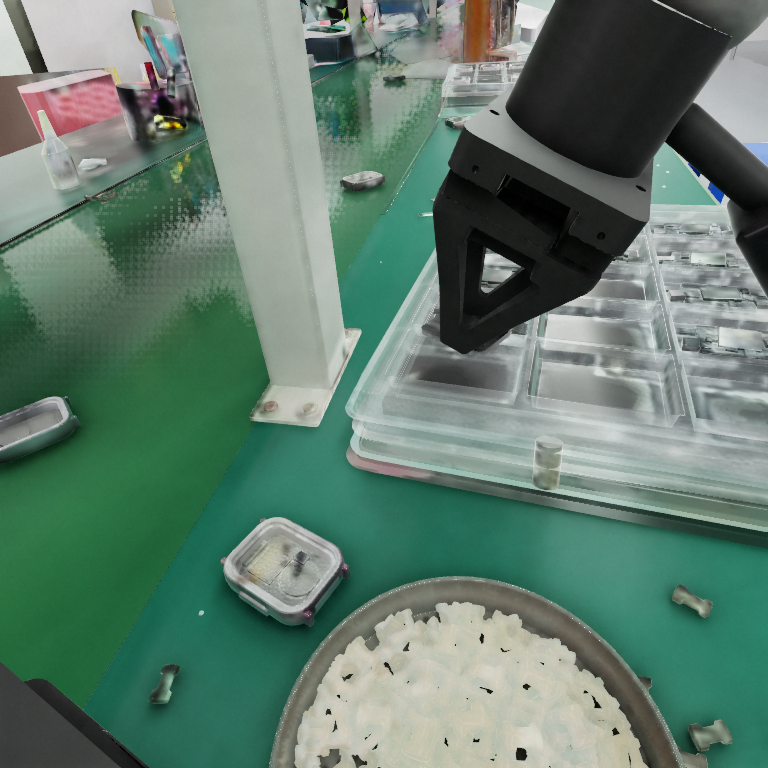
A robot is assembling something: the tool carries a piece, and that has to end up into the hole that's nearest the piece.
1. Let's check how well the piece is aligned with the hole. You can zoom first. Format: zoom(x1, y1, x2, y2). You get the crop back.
zoom(280, 170, 580, 470)
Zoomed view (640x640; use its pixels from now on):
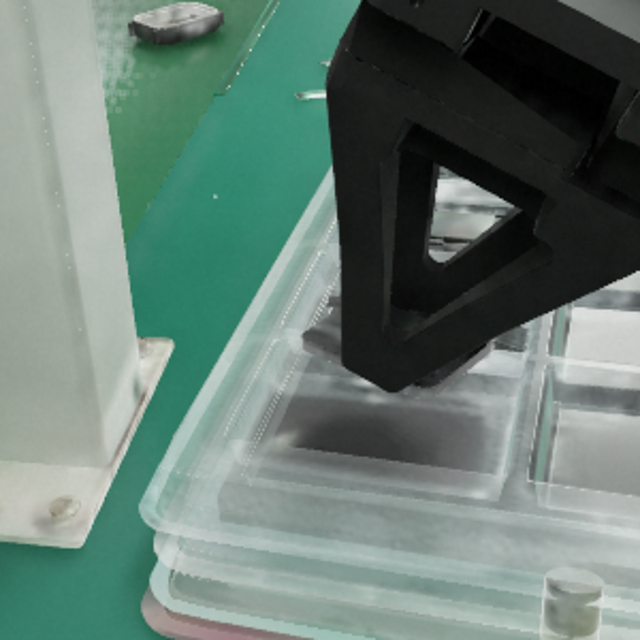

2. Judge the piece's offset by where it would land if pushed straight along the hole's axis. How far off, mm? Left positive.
-3.1 mm

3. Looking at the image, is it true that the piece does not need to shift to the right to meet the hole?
Yes

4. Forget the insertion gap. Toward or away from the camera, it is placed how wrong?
Too far away from the camera

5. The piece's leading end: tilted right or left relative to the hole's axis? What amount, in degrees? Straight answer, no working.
1.0° left

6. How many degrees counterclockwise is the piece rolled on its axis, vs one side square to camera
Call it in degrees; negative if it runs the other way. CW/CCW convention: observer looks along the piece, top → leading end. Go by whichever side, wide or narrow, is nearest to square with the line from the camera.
-33.4

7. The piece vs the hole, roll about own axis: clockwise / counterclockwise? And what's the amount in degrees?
24.0° clockwise

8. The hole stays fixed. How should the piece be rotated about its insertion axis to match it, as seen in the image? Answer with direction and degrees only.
counterclockwise 24.0 degrees

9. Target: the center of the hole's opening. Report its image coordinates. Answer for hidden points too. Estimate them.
[381, 400]

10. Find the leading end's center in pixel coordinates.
[395, 348]

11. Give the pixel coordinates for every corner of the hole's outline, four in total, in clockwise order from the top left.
[279, 337], [528, 364], [506, 476], [226, 438]

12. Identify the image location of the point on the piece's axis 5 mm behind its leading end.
[396, 330]

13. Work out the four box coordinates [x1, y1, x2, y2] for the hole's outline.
[226, 337, 528, 476]

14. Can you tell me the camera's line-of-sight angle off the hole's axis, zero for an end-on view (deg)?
55.1

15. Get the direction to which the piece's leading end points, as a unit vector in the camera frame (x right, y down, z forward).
[0.05, 0.79, 0.61]

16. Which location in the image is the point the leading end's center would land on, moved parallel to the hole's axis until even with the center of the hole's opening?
[394, 381]

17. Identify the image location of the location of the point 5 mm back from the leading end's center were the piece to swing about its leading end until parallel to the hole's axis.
[396, 330]
